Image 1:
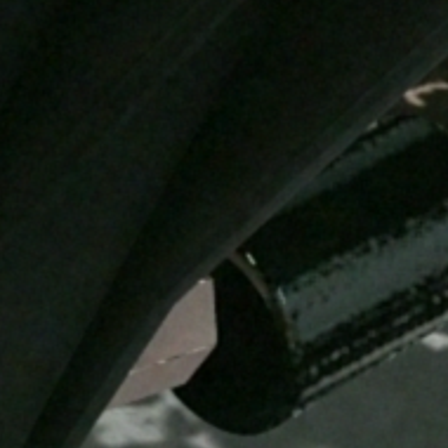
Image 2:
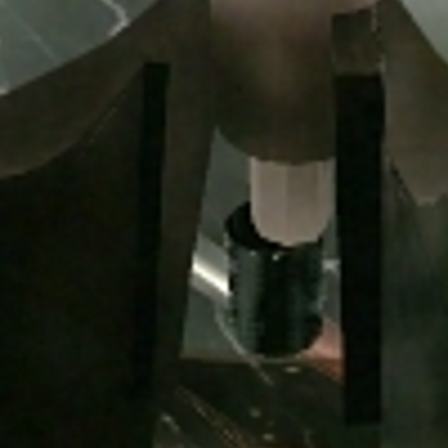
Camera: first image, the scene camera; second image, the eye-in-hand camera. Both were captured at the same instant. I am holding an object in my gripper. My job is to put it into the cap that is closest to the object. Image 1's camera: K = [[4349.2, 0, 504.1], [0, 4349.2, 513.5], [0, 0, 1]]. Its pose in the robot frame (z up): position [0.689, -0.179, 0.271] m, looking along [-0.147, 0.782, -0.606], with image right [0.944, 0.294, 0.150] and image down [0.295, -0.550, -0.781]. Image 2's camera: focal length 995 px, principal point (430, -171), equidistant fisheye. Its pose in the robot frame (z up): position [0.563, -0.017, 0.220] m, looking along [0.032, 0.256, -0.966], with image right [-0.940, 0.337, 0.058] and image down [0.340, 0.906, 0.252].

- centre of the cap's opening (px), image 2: (275, 224)
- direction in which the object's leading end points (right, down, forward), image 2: [-0.08, 0.91, 0.40]
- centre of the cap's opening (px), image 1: (212, 331)
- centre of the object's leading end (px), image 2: (290, 218)

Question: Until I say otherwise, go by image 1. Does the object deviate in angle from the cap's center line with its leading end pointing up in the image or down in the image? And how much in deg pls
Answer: down, 7°
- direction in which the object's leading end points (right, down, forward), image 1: [0.62, -0.25, 0.74]
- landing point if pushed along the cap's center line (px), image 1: (188, 281)
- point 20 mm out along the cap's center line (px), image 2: (274, 126)
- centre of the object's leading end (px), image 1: (153, 300)
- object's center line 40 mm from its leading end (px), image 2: (291, 26)

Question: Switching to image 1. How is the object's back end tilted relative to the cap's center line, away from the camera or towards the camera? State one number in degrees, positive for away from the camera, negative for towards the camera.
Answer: -7

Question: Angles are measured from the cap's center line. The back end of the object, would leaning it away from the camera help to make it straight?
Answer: Yes
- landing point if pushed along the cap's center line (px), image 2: (290, 235)
